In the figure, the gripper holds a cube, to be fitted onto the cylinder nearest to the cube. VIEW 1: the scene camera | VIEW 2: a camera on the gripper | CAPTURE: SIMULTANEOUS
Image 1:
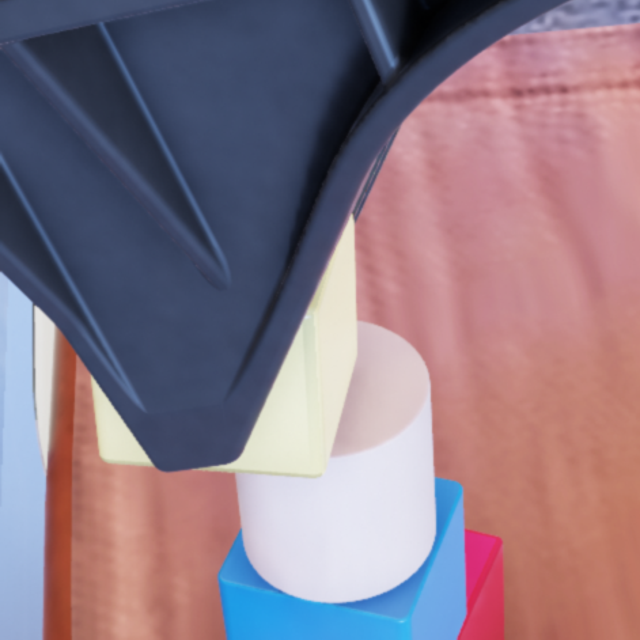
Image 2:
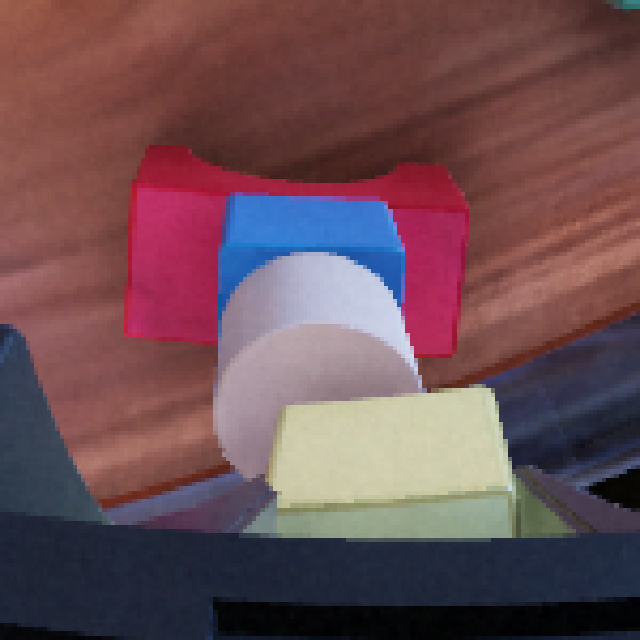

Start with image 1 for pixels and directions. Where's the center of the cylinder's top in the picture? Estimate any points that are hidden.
[328, 385]
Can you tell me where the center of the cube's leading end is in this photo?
[232, 407]
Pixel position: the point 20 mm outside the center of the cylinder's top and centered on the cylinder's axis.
[319, 278]
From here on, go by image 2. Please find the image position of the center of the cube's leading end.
[397, 490]
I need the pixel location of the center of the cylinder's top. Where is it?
[320, 417]
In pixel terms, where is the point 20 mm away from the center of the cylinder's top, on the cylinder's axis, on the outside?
[328, 488]
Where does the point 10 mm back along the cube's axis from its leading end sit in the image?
[397, 528]
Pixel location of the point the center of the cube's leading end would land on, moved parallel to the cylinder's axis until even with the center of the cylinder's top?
[395, 480]
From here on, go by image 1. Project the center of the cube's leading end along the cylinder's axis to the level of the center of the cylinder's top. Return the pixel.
[234, 422]
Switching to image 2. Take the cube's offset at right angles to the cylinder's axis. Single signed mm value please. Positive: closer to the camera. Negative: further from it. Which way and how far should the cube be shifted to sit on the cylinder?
12
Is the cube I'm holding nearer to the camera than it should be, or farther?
It's farther than it should be.
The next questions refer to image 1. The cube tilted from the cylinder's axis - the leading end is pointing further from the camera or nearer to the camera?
Nearer
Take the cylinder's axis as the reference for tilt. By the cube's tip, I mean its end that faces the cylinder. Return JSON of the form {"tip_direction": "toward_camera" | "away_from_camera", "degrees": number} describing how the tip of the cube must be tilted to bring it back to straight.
{"tip_direction": "away_from_camera", "degrees": 6}
